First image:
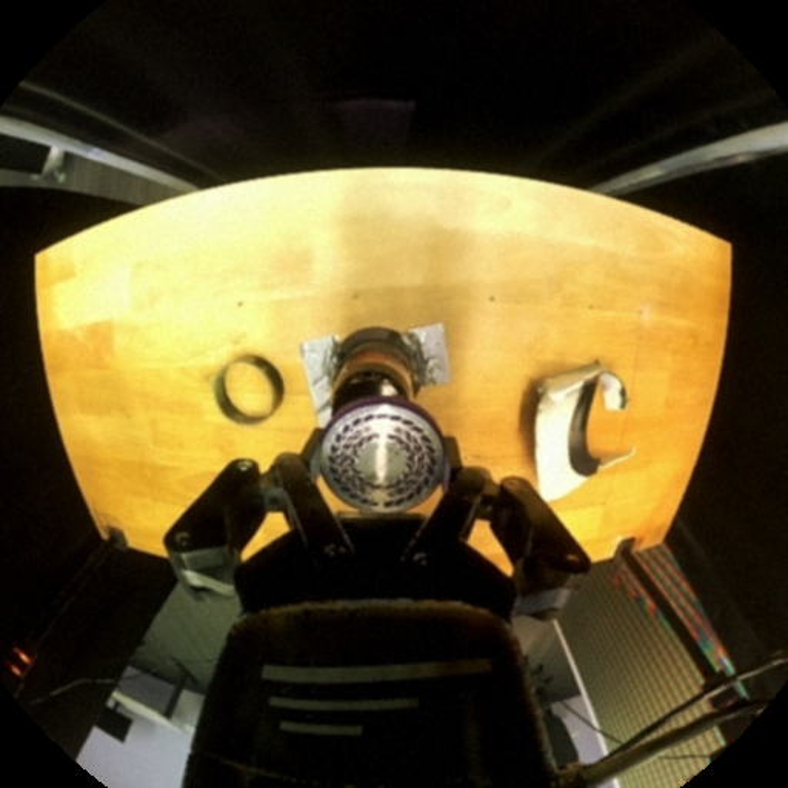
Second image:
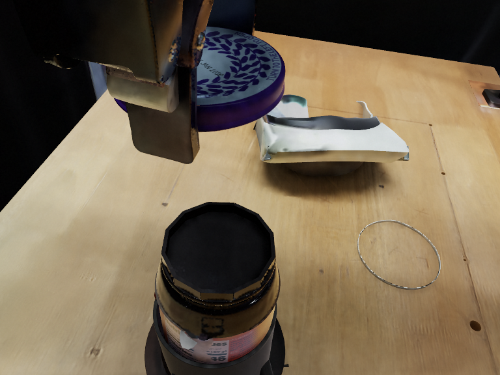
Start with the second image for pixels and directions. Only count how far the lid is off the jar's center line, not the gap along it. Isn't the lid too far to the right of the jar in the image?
No
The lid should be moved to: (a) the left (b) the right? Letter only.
b
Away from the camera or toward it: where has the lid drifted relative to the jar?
Away from it
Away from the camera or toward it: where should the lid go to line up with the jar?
Toward it
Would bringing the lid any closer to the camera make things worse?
No
